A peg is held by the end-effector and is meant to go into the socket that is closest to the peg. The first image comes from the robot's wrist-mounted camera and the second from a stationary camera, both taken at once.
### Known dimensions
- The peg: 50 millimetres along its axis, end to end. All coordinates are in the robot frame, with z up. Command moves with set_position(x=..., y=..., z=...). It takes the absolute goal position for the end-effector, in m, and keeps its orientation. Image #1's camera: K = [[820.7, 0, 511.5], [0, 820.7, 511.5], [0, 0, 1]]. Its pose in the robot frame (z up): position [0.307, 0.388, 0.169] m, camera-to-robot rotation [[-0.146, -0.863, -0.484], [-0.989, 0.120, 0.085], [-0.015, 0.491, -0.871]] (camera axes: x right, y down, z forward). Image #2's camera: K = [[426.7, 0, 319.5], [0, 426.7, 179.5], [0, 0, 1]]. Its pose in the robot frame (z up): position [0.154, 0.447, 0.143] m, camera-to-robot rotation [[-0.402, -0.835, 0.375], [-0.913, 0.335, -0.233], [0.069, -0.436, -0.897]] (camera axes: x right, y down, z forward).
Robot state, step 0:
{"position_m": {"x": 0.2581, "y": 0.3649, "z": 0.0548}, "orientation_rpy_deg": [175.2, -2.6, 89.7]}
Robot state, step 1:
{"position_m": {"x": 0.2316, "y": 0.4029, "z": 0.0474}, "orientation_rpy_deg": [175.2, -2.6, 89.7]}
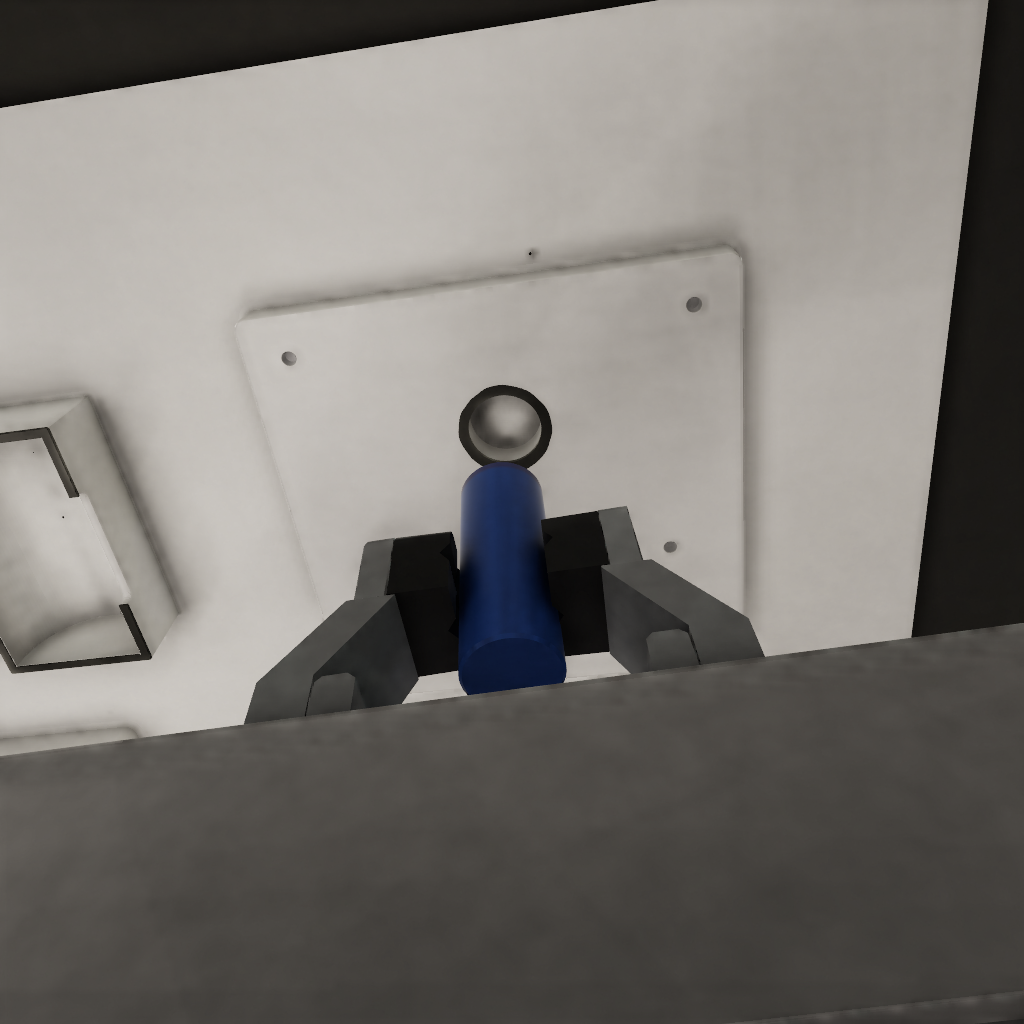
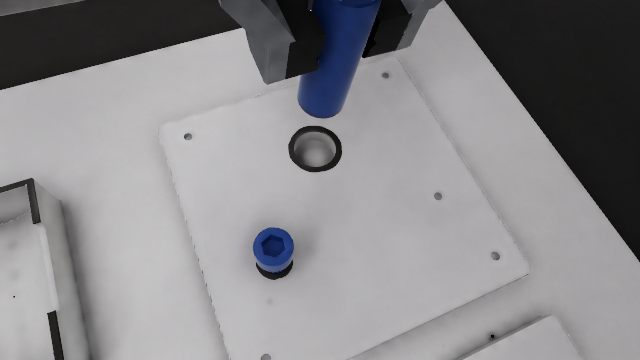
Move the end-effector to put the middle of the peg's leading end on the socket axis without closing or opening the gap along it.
set_position(x=0.2314, y=0.4030, z=0.0474)
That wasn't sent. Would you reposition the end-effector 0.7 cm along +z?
set_position(x=0.2316, y=0.4029, z=0.0544)
